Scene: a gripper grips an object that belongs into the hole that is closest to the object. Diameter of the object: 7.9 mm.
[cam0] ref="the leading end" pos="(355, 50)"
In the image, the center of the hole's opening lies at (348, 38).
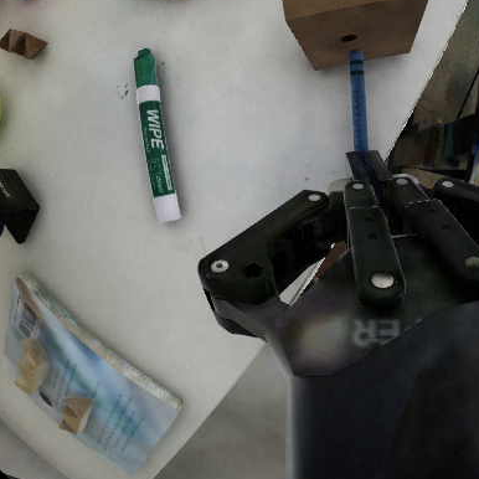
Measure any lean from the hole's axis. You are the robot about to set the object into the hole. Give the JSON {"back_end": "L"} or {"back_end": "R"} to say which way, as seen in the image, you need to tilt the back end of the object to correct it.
{"back_end": "R"}
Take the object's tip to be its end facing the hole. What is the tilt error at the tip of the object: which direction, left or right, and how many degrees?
Right, 7.8°
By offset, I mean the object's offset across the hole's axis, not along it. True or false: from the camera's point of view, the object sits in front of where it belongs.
False
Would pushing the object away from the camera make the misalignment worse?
Yes
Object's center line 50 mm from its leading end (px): (360, 141)
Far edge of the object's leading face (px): (355, 52)
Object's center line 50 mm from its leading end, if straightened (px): (373, 139)
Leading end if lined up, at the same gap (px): (350, 46)
